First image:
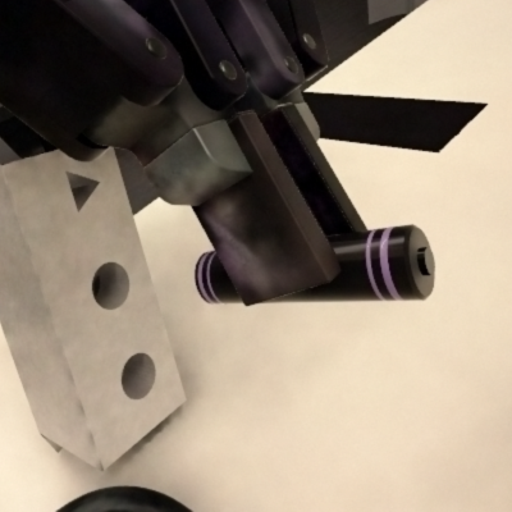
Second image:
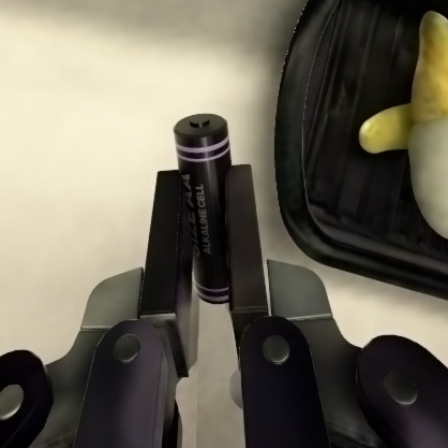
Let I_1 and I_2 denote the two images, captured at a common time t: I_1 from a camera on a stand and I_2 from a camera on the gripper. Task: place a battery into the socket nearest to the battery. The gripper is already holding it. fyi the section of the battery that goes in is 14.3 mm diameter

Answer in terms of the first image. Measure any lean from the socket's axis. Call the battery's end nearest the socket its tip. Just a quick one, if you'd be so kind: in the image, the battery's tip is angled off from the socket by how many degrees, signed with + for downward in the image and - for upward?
+5°
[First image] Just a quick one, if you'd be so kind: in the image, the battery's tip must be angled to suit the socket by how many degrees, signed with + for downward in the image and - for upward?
-5°
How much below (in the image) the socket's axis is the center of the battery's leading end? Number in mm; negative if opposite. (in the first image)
-3.9
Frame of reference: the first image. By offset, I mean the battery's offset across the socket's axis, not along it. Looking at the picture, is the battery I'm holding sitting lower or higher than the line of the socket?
higher
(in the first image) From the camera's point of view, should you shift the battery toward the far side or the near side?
The near side
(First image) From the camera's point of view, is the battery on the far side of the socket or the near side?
The far side
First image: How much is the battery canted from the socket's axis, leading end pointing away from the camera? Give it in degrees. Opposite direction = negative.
-1
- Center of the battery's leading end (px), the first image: (210, 277)
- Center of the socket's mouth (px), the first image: (111, 285)
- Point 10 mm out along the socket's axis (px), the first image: (131, 287)
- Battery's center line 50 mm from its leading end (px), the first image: (427, 261)
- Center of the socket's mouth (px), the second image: (254, 387)
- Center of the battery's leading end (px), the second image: (219, 285)
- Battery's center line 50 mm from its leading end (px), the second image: (199, 120)
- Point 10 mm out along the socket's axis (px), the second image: (253, 356)
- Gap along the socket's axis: 33.4 mm
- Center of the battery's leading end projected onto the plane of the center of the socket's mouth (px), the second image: (226, 389)
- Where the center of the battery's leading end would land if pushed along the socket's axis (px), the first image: (129, 274)
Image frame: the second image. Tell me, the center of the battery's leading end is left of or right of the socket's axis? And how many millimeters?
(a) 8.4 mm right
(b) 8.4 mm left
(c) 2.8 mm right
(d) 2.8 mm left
b
